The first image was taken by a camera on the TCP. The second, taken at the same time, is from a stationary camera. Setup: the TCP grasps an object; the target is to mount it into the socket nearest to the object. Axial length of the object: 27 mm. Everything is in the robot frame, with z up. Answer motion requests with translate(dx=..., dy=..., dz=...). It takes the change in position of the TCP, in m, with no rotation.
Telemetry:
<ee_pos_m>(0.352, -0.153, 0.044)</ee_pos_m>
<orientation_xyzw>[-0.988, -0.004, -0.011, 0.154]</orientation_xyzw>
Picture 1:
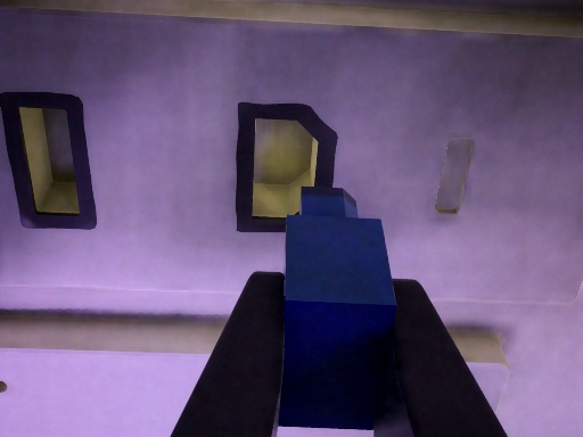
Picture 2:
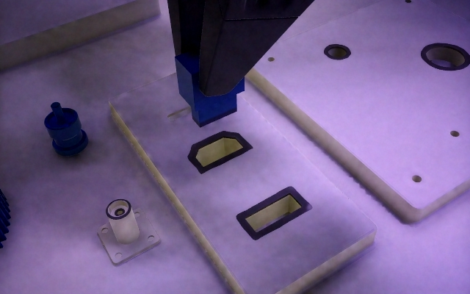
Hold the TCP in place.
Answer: translate(dx=0.000, dy=0.000, dz=0.000)
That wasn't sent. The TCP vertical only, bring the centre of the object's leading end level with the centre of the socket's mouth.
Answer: translate(dx=0.000, dy=0.000, dz=-0.013)
